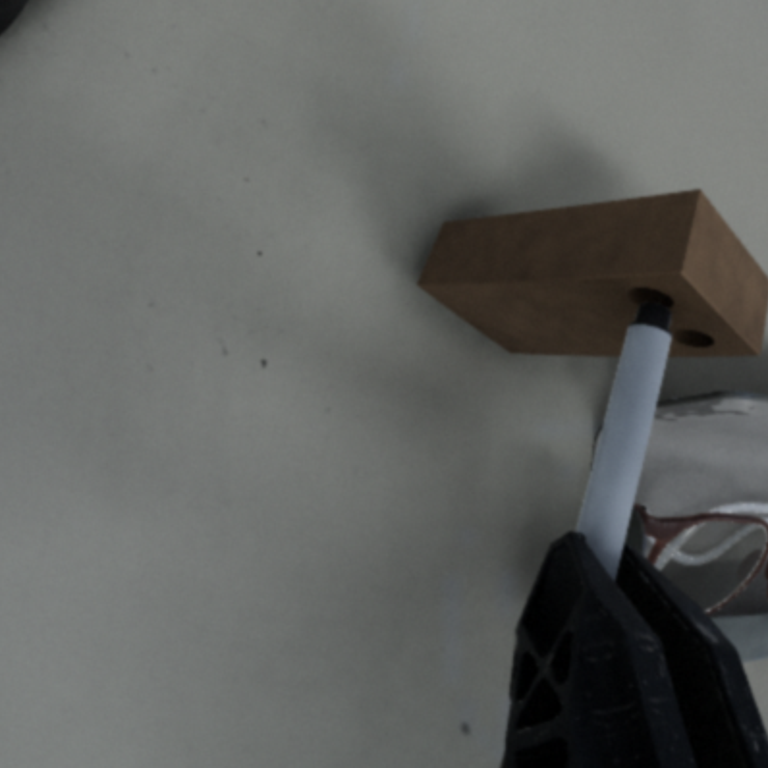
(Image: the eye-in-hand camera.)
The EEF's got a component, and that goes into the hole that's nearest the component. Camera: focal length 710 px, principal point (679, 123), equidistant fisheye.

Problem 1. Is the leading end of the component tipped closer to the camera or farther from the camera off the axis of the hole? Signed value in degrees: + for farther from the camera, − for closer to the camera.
-1
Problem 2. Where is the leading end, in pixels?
(655, 308)
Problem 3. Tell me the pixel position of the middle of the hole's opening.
(650, 298)
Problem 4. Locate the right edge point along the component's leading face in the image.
(672, 312)
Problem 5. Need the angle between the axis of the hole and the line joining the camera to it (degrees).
65 degrees
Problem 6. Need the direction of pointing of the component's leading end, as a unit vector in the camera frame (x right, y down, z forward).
[0.20, -0.77, 0.61]
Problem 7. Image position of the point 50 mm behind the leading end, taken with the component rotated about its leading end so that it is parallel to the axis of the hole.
(598, 540)
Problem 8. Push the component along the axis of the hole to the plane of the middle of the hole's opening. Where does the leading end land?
(658, 296)
